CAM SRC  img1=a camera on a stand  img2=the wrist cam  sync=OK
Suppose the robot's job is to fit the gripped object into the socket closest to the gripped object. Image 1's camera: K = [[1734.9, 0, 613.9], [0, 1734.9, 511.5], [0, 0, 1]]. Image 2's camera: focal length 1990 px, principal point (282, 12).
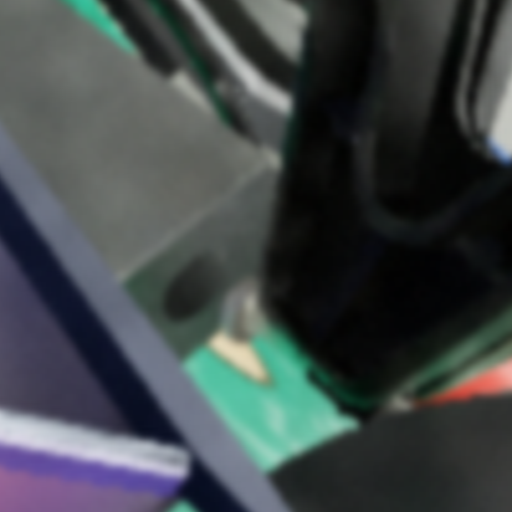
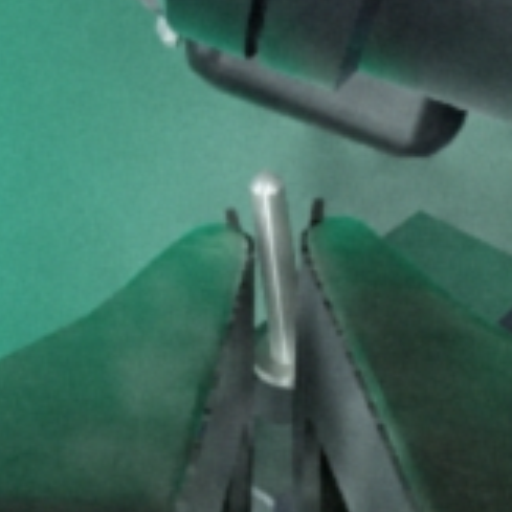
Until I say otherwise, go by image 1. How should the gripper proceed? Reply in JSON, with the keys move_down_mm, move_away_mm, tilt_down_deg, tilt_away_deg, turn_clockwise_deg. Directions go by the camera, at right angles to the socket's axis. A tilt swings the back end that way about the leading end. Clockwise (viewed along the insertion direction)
{"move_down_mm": 1.3, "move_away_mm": 1.0, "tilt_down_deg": 2, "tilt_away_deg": -3, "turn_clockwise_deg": 0}
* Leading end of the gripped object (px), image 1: (235, 297)
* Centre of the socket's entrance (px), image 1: (196, 286)
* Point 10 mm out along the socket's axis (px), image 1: (287, 359)
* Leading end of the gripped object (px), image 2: (293, 372)
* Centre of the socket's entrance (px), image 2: (288, 396)
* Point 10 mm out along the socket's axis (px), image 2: (282, 299)
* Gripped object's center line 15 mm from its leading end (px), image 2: (272, 223)
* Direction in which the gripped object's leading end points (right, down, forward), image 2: [0.11, 0.84, 0.53]
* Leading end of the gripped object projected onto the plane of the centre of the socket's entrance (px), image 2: (295, 409)
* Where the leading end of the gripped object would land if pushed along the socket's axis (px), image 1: (201, 270)
